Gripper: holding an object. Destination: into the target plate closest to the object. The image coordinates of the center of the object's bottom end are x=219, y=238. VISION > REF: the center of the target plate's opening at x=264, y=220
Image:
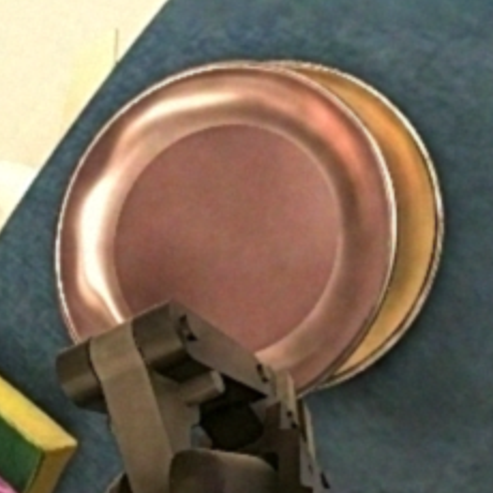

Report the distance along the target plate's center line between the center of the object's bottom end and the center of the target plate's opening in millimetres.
Unclear at this size: about 0 to 15 mm. A closer look would settle it.

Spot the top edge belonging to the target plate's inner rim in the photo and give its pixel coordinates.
x=262, y=67

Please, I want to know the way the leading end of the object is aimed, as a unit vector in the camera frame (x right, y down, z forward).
[0.35, 0.16, 0.92]

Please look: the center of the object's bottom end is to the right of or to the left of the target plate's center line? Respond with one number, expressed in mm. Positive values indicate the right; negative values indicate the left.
-16.2

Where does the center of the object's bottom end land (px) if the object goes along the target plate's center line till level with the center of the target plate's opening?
x=225, y=241

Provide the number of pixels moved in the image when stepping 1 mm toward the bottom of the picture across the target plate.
2.5

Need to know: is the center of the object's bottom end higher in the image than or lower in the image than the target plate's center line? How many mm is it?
7.8 mm lower

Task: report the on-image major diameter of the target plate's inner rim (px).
329

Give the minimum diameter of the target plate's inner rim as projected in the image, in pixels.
313

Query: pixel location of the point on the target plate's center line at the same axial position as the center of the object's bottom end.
x=259, y=215

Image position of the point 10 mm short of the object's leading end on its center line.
x=209, y=232

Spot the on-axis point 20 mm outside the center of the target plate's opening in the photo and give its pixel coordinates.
x=251, y=209

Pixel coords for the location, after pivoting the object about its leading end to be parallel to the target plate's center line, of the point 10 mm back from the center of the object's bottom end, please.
x=210, y=233

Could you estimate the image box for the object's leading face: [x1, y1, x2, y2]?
[97, 106, 362, 382]

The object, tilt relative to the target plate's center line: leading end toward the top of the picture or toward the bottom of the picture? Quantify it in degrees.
2.6 degrees down

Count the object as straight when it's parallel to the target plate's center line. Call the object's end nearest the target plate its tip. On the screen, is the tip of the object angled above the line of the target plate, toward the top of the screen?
No

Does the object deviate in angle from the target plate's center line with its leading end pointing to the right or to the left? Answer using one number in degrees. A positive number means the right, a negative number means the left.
3.2

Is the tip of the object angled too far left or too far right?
Too far right

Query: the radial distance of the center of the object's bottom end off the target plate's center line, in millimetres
18.0
